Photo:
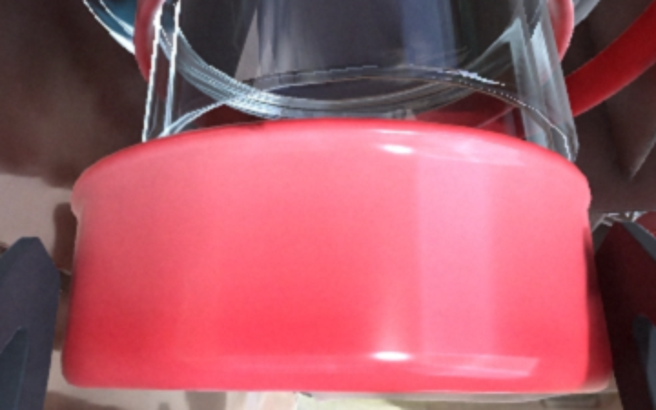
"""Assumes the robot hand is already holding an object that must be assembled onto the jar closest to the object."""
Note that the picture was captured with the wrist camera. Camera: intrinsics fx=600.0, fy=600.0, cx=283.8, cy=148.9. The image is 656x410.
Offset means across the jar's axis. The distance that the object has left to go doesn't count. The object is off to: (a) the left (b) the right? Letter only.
a
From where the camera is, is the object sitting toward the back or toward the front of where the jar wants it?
front
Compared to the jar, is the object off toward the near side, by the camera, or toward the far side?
Toward the near side, 2 mm.
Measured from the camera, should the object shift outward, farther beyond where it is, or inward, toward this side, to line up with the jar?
Outward
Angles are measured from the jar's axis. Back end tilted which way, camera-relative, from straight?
Away from the camera.
